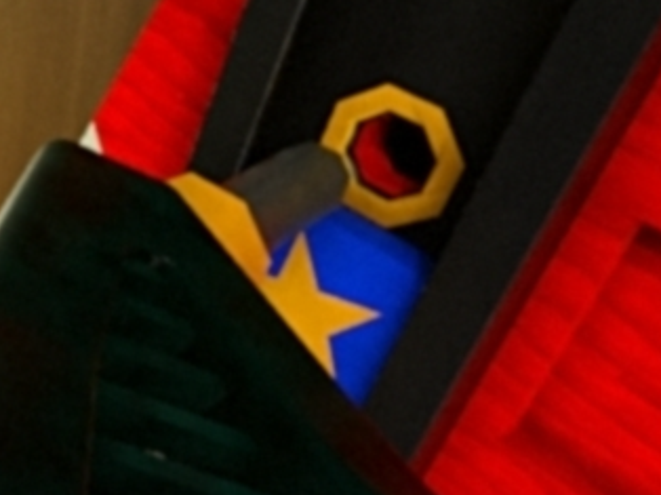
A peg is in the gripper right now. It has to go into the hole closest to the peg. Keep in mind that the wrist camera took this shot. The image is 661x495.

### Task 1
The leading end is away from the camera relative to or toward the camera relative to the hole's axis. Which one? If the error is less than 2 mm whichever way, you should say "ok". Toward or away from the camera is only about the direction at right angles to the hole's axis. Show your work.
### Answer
Leading end at [322, 171], hole at [387, 156]
Gap along the axis ≈ 9.5 mm
Pushed straight in, it lands at [359, 160]
Its miss has a component of 27.3 px away from the camera
Scale that way ≈ 7.08 px/mm
Offset = 27.3 / 7.08 = 3.9 mm
Answer: away

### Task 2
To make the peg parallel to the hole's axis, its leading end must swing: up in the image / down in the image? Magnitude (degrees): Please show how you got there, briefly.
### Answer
Leading end at [322, 171]
20 mm back along its center line: [244, 218]
If it were straight, that would be at [231, 198]
The difference has a component of 23.5 px down in the image
At about 8.65 px/mm, that's 23.5 / 8.65 = 2.7 mm
Its rear end leans asin(2.7 / 20) = 8° that way, so its leading end points up in the image
Answer: 8° down

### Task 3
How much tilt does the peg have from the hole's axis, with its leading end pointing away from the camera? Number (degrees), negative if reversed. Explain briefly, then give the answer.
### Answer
Leading end at [322, 171]
20 mm back along its center line: [244, 218]
If it were straight, that would be at [231, 198]
The difference has a component of 4.2 px toward the camera
At about 7.13 px/mm, that's 4.2 / 7.13 = 0.6 mm
Its rear end leans asin(0.6 / 20) = 2° that way, so its leading end points away from the camera
Answer: 2

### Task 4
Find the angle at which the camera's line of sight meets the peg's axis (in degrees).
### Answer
31
